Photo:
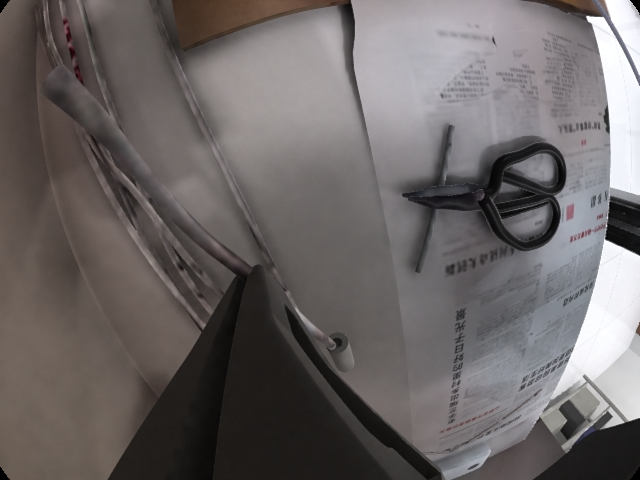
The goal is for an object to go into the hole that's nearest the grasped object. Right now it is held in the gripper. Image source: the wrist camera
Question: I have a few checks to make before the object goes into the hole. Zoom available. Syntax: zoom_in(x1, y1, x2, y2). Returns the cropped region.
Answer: zoom_in(290, 300, 390, 400)
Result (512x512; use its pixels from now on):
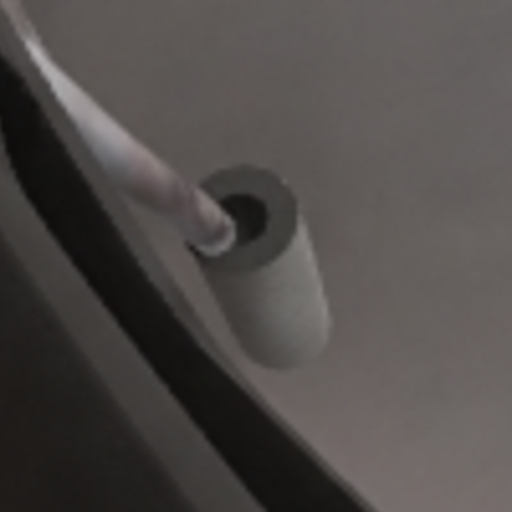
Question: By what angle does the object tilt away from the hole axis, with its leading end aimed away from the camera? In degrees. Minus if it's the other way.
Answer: 2
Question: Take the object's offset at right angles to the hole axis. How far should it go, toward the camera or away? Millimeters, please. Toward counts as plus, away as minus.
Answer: -2 mm
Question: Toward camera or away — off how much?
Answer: 2 mm toward the camera.
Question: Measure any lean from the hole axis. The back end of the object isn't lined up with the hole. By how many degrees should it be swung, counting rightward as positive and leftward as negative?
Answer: +11°
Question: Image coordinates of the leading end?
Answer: (213, 233)
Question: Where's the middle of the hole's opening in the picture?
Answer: (239, 218)
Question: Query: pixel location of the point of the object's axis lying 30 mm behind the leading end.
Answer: (105, 153)
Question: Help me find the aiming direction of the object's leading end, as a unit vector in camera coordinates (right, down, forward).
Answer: [0.35, 0.56, 0.75]
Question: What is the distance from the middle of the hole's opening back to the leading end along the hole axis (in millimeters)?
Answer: 4 mm
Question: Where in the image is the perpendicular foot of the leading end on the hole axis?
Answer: (234, 205)
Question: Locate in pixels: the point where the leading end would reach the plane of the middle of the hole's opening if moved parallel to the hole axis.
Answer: (219, 245)
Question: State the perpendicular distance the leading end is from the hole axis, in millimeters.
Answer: 4 mm
